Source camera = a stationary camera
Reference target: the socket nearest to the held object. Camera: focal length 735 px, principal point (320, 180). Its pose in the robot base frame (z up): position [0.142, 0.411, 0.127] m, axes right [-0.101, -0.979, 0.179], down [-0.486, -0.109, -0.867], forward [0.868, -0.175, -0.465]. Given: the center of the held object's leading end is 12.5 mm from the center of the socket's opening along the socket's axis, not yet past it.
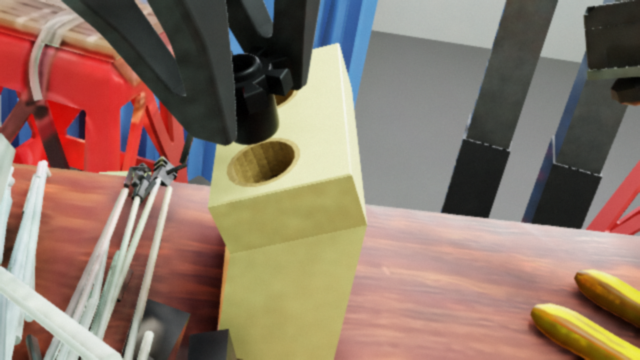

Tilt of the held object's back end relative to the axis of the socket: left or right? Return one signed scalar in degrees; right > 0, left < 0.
5

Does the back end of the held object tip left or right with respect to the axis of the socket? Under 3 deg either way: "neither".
right

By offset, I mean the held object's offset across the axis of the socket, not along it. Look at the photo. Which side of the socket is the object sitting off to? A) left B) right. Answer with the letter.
B

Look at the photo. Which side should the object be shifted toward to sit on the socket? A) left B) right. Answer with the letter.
A

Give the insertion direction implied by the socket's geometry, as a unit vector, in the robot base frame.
[0.14, -0.44, -0.89]

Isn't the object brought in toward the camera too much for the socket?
Yes

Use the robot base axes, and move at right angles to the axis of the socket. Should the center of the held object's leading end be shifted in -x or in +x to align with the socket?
+x

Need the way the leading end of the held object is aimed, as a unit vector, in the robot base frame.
[0.12, -0.37, -0.92]
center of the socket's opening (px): (263, 161)
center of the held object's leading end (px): (254, 131)
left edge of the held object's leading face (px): (229, 139)
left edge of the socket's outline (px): (232, 173)
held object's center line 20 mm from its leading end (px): (235, 64)
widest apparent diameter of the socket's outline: 66 px
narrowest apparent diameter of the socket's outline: 37 px
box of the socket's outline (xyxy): [231, 141, 294, 183]
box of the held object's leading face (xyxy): [229, 116, 280, 147]
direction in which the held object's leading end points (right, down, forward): [0.18, 0.78, 0.60]
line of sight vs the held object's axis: 58 deg
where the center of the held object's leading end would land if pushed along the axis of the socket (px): (269, 168)
